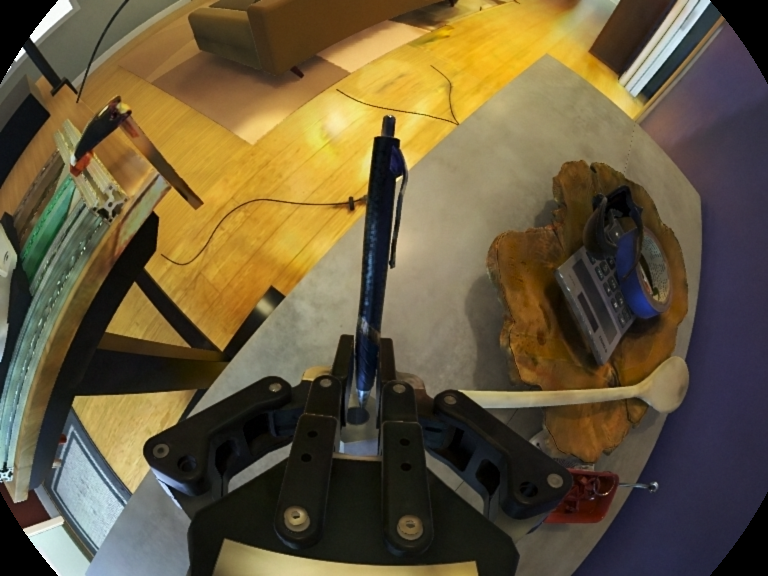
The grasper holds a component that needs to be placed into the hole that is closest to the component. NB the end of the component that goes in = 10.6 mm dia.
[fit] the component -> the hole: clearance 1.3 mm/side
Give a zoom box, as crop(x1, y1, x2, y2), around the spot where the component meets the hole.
crop(300, 340, 400, 440)
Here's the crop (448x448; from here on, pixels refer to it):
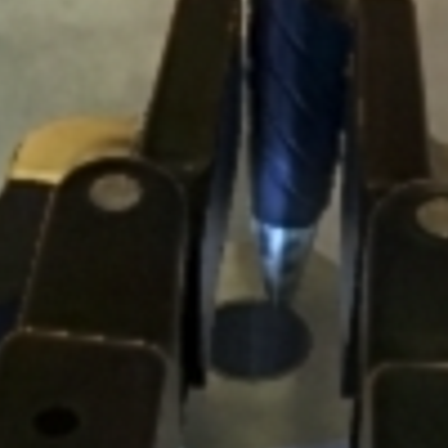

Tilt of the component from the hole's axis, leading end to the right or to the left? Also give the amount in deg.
left, 0.9°

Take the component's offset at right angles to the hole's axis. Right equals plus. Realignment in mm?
-3 mm

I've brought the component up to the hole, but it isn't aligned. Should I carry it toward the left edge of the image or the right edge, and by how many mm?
The left edge, 3 mm

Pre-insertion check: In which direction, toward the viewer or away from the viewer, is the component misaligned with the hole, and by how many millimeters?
Away from the viewer, 5 mm

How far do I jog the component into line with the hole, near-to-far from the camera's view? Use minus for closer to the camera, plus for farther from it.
-5 mm
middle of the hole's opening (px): (250, 338)
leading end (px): (280, 301)
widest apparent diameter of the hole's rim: 111 px
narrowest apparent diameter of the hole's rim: 74 px
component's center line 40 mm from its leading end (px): (303, 26)
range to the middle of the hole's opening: 16.6 cm
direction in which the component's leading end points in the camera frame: [-0.10, 0.94, 0.32]
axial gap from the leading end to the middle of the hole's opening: 2 mm
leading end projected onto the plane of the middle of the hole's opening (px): (279, 310)
